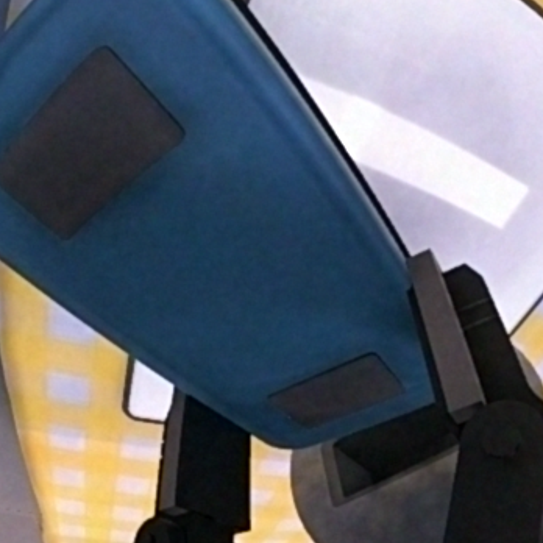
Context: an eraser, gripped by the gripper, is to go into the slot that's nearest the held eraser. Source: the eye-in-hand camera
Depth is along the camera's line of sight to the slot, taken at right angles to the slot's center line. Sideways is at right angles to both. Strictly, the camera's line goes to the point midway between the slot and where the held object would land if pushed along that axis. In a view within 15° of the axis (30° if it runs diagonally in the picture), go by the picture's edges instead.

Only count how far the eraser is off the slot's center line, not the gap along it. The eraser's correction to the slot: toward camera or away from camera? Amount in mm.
Away from camera, 3.5 mm.
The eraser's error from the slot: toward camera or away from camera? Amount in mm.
Toward camera, 3.5 mm.
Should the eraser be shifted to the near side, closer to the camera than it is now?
No
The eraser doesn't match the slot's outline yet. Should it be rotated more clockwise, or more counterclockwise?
It should be rotated more counterclockwise.
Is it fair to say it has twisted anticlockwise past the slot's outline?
No
